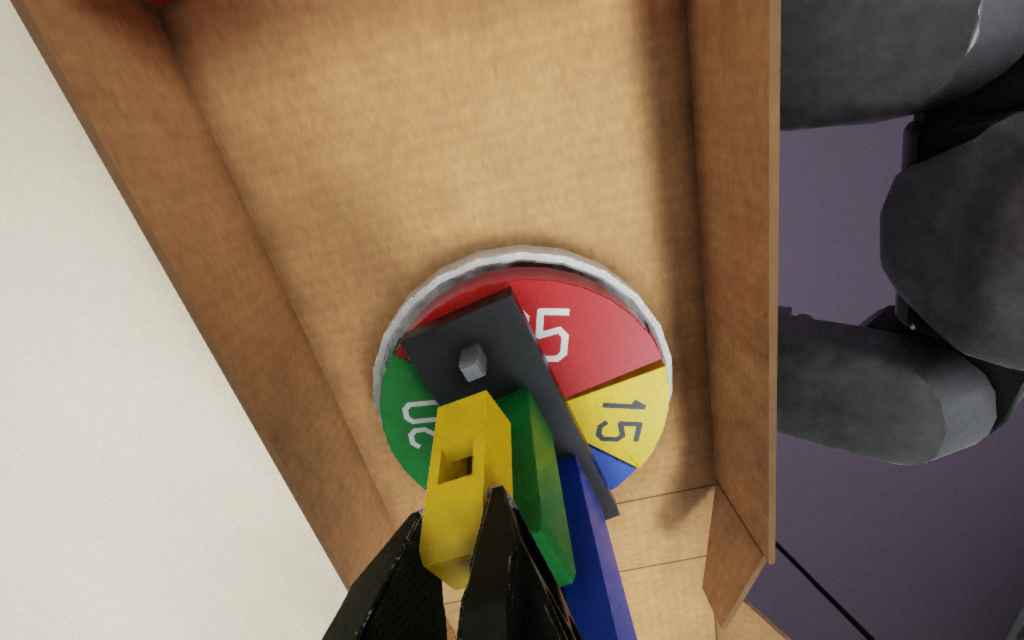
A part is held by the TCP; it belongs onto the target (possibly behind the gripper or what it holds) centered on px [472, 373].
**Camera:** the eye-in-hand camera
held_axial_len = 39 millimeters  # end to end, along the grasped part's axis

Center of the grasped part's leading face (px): (474, 414)
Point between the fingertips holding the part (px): (461, 503)
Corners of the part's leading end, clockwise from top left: (437, 406), (486, 389), (511, 422), (464, 438)
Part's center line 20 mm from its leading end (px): (471, 484)
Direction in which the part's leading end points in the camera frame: [-0.02, -0.61, 0.80]
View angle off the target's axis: 31°
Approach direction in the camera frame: [-0.03, -0.41, 0.91]
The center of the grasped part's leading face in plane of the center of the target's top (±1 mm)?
No
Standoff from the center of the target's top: 23.6 mm
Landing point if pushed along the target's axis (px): (478, 368)
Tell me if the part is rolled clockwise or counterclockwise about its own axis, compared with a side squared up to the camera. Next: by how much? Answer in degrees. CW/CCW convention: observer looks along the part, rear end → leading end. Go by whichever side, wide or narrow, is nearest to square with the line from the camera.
30° counterclockwise
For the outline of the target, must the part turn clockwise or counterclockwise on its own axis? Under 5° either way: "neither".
neither
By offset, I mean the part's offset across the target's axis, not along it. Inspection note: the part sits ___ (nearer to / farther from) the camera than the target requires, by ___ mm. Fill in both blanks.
Nearer to, 1.8 mm
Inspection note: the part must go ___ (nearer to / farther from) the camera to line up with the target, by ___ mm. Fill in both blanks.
Farther from, 1.8 mm
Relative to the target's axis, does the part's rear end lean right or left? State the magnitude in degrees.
1° right
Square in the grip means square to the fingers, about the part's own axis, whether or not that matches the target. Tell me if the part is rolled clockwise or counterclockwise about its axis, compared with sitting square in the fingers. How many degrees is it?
2° counterclockwise
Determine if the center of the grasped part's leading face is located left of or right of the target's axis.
Right
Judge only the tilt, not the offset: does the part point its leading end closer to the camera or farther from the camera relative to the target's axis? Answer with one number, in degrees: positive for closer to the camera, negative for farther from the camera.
13
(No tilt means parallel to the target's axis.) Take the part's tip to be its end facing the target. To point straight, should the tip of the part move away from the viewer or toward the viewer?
away
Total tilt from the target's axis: 13°
